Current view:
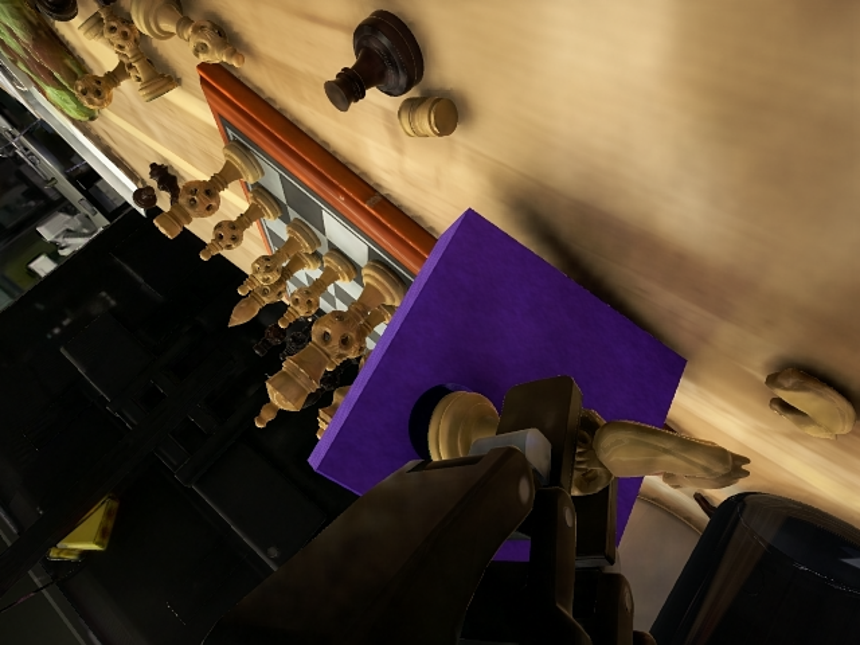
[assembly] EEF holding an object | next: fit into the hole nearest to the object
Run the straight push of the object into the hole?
Not yet. Tilt the object's back end 26 degrees to the near side, pivoting on its leading end. Shift the object 2.7 mm toward the top of the picture. Then slide it straight in.

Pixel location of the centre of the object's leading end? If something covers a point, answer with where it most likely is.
(458, 435)

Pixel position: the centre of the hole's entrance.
(450, 426)

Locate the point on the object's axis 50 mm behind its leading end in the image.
(587, 448)

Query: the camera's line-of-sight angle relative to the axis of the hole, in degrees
20 degrees

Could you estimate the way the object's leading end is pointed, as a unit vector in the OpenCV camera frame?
[-0.69, 0.09, 0.72]

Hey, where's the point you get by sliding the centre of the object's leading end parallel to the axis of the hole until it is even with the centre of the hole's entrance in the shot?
(449, 434)

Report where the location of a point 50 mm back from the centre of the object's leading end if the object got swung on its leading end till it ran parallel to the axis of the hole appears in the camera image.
(527, 446)
